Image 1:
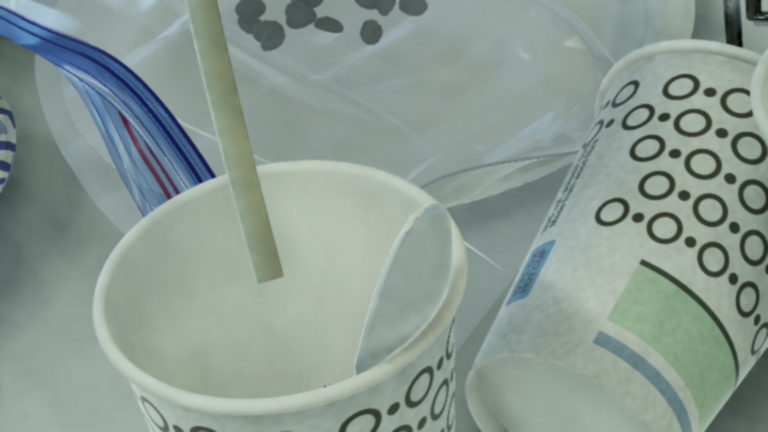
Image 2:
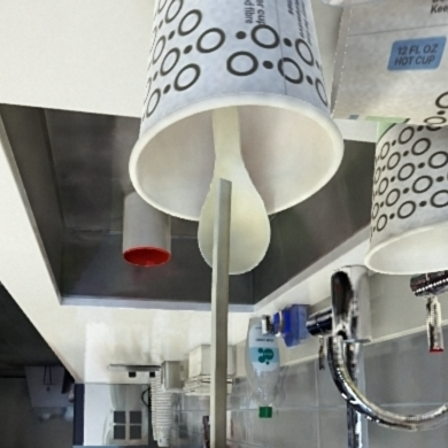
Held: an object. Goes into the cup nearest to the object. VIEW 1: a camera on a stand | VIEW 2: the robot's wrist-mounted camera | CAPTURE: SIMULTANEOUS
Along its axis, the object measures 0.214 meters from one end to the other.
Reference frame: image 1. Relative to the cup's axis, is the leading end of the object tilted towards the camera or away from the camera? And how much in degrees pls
1° away
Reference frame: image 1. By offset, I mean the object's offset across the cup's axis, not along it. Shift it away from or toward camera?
Away
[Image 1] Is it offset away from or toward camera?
Toward
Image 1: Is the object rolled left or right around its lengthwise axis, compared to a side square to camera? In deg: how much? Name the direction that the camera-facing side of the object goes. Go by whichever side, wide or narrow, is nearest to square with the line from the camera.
7° right
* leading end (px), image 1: (268, 276)
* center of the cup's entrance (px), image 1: (277, 275)
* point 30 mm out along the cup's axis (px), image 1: (257, 174)
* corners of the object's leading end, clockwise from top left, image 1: (253, 275), (280, 267), (284, 276), (257, 284)
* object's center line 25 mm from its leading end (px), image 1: (251, 193)
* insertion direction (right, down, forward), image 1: [0.12, 0.78, 0.62]
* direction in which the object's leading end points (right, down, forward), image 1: [0.12, 0.76, 0.63]
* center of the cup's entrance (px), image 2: (231, 175)
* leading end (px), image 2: (223, 181)
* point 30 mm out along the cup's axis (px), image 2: (232, 241)
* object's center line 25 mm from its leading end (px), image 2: (223, 236)
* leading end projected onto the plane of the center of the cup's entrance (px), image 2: (223, 176)
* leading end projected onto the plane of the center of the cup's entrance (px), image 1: (270, 283)
